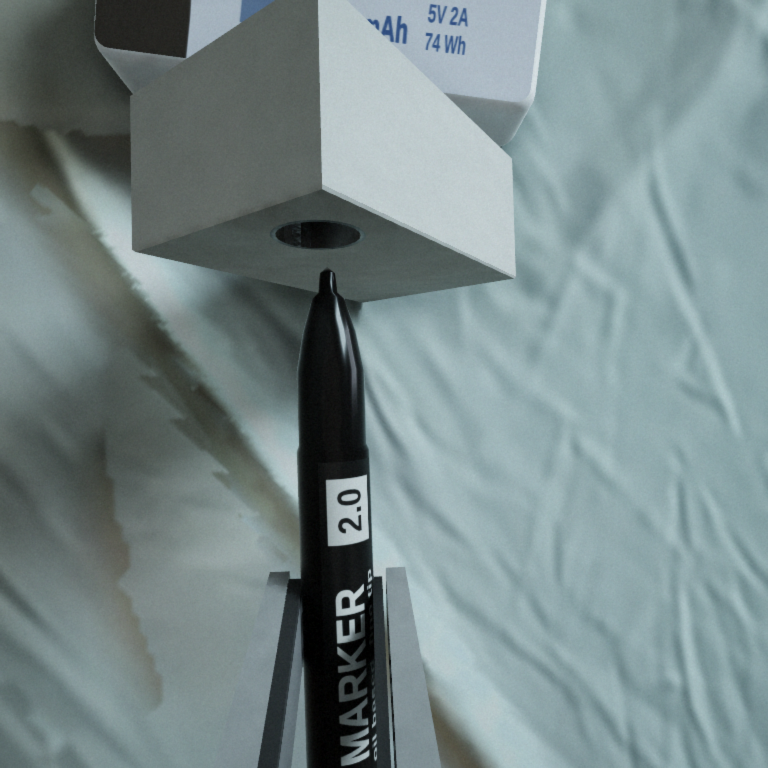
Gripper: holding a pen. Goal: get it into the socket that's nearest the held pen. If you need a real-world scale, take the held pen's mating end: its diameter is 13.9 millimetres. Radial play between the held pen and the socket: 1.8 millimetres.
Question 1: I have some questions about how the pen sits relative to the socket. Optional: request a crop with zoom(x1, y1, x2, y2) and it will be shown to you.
zoom(90, 130, 480, 520)
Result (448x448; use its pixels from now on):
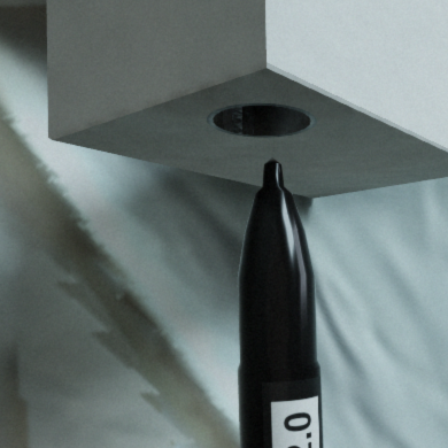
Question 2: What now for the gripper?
Move the pen 2 mm left. Then slide it straight in.
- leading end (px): (272, 157)
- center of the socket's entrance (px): (262, 121)
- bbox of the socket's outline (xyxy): [212, 105, 311, 135]
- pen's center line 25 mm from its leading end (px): (276, 295)
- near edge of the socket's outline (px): (261, 105)
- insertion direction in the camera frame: [-0.03, -1.00, 0.03]
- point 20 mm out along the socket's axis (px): (264, 232)
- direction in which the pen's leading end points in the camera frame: [-0.03, -1.00, 0.02]
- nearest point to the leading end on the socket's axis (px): (263, 156)
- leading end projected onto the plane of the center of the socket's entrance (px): (271, 122)
